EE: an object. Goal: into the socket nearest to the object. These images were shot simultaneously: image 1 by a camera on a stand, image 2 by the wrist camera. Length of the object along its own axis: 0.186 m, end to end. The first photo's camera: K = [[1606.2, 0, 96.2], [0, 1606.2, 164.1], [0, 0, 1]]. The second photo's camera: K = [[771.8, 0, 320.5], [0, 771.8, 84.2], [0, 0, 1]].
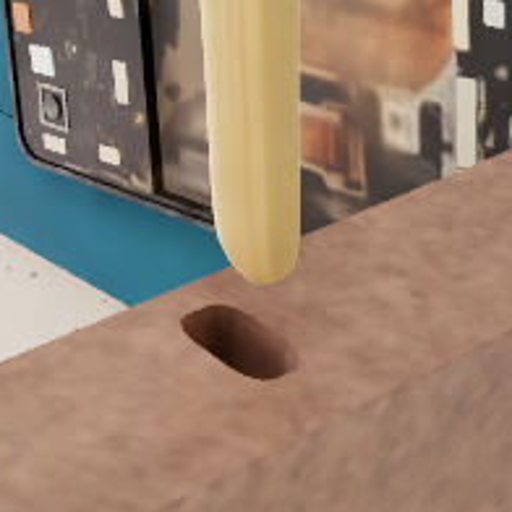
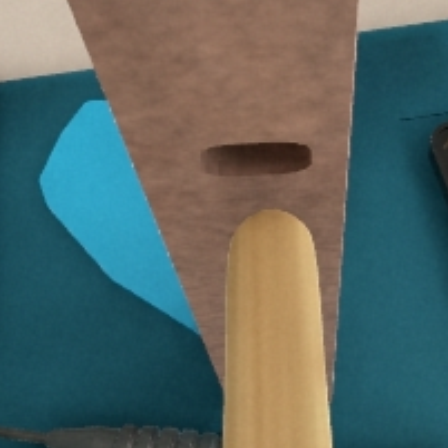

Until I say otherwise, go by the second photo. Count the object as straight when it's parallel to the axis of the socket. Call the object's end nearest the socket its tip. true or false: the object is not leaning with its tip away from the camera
false
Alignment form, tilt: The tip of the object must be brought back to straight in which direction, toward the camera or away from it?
The tip must be brought back 8° toward the camera.
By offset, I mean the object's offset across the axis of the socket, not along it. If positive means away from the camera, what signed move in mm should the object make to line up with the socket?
-3.0 mm
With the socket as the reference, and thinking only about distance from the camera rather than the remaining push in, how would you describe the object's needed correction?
Closer to the camera
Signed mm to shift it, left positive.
1.6 mm
